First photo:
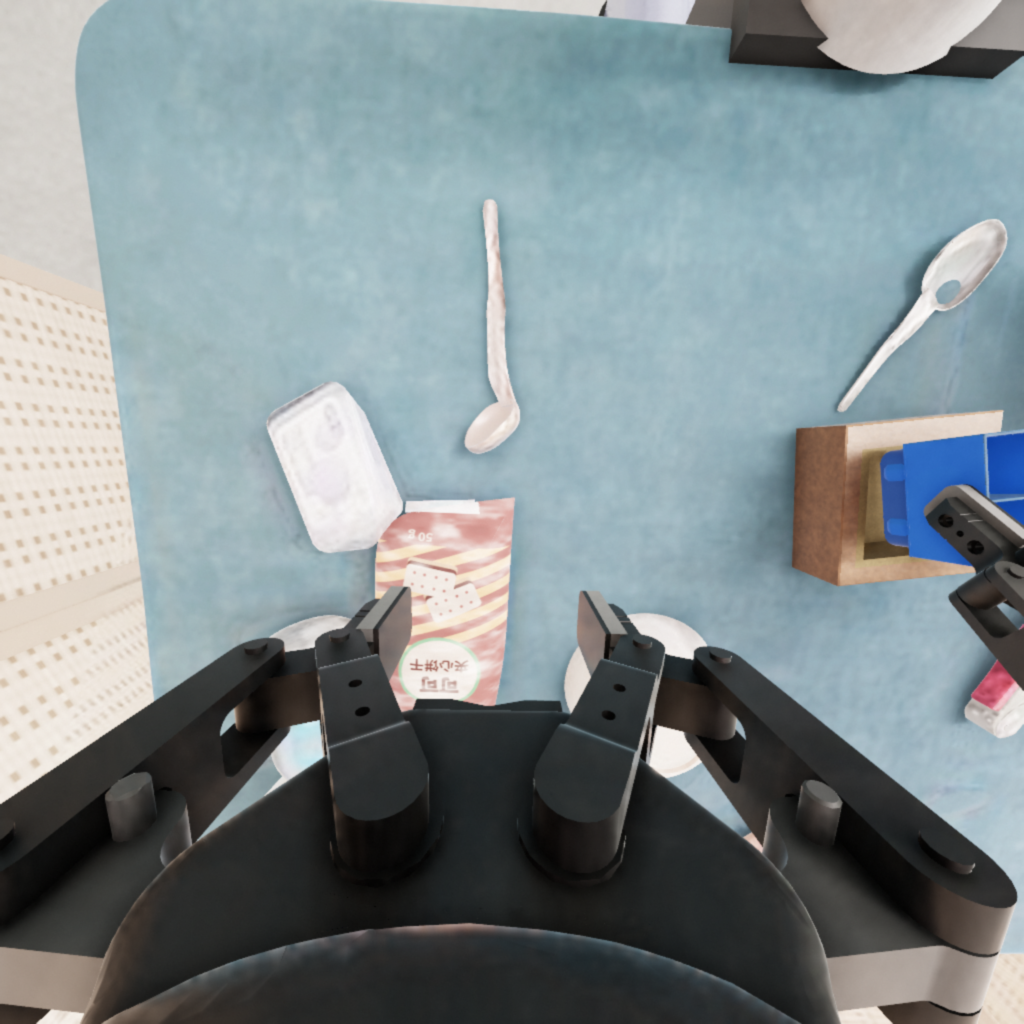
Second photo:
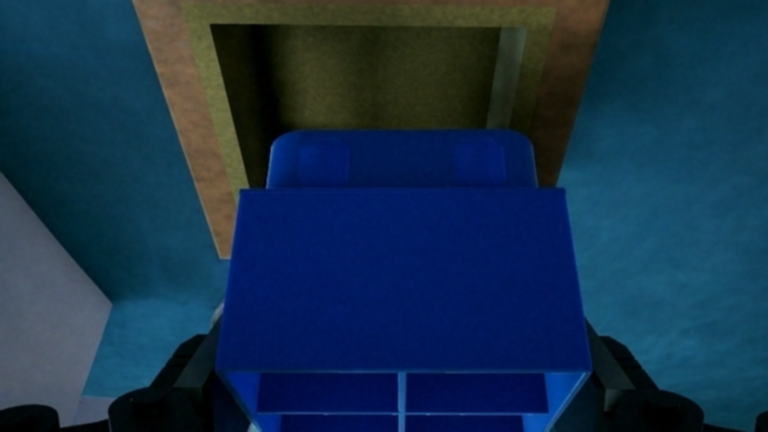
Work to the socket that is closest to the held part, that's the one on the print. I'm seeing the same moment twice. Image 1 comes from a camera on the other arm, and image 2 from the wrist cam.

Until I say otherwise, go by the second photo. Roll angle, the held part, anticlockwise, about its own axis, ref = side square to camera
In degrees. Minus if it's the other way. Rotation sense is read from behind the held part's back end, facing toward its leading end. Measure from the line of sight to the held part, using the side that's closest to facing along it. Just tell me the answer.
0
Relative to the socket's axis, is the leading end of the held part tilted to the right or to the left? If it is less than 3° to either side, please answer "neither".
neither
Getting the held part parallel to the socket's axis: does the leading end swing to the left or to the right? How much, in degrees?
Right, 1°
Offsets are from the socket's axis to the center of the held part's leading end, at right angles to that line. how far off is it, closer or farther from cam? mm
farther, 8.6 mm
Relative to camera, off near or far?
Far
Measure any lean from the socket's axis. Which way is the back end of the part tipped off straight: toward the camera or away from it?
The back end is tipped away from the camera.
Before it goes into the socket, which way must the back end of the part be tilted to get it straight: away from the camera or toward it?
The back end must be tilted 7° toward the camera.
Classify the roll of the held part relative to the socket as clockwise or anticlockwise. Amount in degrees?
Anticlockwise, 1°
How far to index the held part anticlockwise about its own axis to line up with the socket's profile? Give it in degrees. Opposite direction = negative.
-1
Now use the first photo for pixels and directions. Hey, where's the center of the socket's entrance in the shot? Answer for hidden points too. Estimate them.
[918, 504]
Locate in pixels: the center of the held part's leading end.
[929, 494]
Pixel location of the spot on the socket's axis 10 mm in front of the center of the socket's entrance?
[935, 506]
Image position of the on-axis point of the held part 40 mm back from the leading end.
[1016, 494]
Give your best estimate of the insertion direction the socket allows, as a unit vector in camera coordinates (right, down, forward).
[-0.02, -0.17, 0.99]
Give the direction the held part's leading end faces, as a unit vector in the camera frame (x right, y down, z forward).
[0.01, -0.05, 1.00]
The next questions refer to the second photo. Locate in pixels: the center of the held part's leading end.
[401, 201]
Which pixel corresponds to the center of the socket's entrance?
[370, 138]
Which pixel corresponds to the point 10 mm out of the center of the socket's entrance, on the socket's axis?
[369, 168]
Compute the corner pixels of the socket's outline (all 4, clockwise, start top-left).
[209, 23], [527, 27], [490, 224], [257, 219]
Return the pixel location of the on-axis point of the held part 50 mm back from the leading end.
[402, 401]
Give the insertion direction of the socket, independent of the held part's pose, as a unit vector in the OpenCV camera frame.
[0.03, -0.78, 0.62]
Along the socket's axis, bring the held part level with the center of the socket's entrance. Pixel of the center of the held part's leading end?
[401, 163]
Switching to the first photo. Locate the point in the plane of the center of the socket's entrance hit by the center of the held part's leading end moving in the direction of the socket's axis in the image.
[907, 492]
